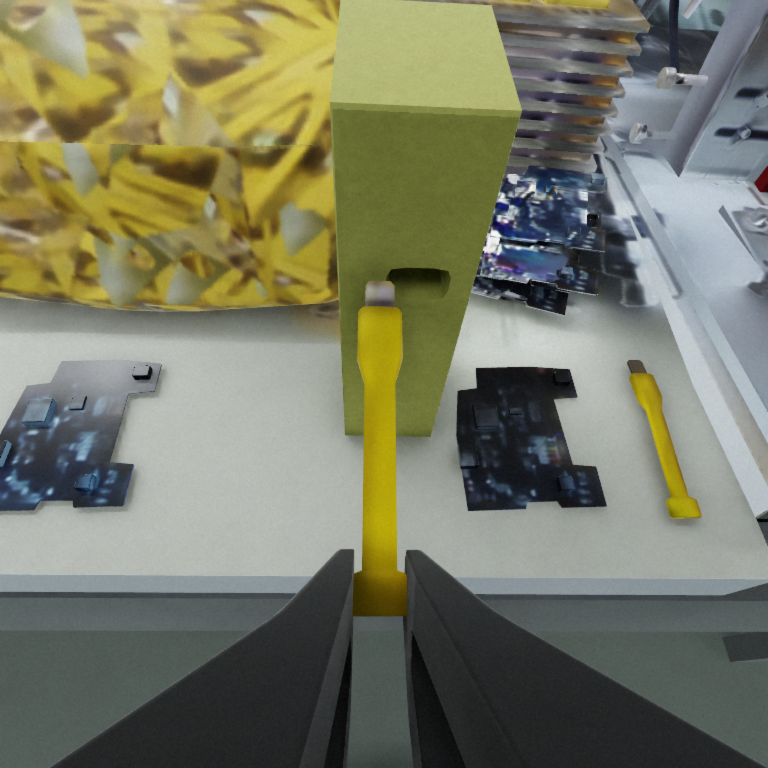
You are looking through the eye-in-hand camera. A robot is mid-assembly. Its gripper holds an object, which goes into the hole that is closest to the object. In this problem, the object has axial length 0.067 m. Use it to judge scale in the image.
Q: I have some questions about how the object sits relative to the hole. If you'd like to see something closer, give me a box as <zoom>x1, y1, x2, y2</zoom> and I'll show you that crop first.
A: <zoom>220, 180, 510, 470</zoom>
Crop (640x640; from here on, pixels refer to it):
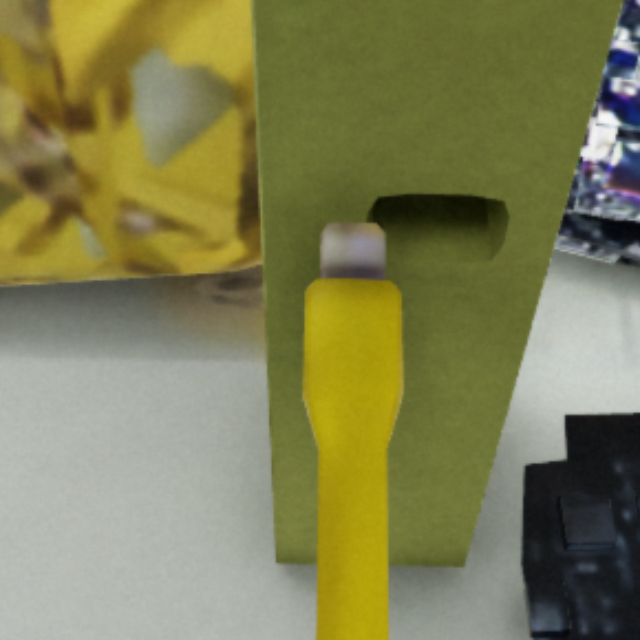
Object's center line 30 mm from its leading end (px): (352, 511)
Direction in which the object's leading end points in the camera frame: [0.00, -0.94, 0.35]

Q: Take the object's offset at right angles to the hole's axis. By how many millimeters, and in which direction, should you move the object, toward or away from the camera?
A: 7 mm away from the camera

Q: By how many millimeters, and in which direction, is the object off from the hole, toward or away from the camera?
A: 7 mm toward the camera

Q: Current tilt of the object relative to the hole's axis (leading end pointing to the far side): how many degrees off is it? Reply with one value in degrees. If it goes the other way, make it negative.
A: -12

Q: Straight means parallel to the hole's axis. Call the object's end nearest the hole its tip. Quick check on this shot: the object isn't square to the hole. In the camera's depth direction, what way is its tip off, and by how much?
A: Toward the camera, 12°
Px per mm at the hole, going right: 9.2
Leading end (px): (353, 226)
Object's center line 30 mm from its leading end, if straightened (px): (353, 482)
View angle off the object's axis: 58°
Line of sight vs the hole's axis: 46°
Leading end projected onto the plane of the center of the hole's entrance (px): (353, 183)

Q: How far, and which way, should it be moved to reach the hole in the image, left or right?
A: 9 mm right

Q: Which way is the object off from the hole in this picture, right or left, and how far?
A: Left, 9 mm

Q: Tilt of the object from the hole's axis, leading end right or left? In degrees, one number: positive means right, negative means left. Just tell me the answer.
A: 1
